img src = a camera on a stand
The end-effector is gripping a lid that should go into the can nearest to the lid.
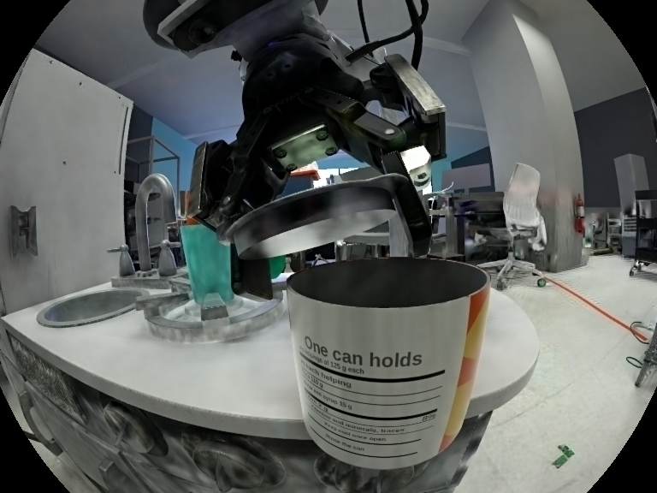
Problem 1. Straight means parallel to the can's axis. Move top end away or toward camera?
toward
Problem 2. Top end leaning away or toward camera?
away
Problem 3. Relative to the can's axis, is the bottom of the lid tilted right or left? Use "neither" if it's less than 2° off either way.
Right
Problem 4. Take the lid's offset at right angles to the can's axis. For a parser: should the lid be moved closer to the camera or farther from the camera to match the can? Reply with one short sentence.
It should be moved closer to the camera.
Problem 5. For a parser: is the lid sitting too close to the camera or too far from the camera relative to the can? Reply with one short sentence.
It is too far from the camera.
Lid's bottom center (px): x=318, y=237
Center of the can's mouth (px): x=388, y=274
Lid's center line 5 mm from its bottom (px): x=314, y=225
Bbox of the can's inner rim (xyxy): [290, 258, 487, 307]
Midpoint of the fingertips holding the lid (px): x=334, y=289
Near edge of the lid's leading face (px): x=298, y=227
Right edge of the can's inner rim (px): x=475, y=267
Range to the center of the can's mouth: 7.9 cm
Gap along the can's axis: 11.8 mm
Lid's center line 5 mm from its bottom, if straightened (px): x=317, y=224
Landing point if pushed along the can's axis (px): x=320, y=268
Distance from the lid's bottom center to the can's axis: 27.7 mm
